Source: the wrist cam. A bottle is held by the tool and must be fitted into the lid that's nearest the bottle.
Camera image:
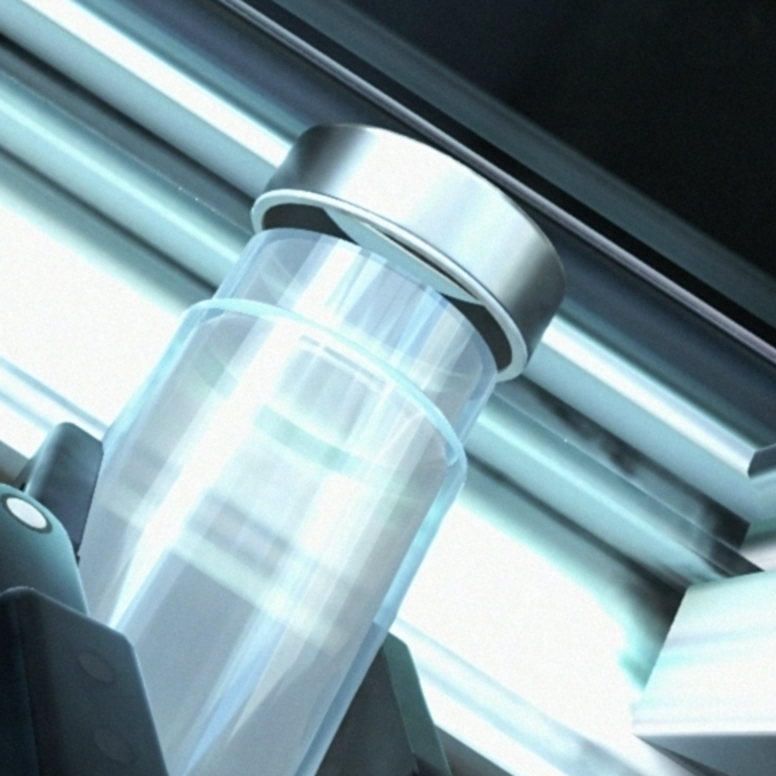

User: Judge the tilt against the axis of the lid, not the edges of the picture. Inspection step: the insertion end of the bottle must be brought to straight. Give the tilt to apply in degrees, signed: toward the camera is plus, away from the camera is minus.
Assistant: 5°
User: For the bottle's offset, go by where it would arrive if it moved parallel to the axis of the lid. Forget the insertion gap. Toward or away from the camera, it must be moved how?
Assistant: Away from the camera
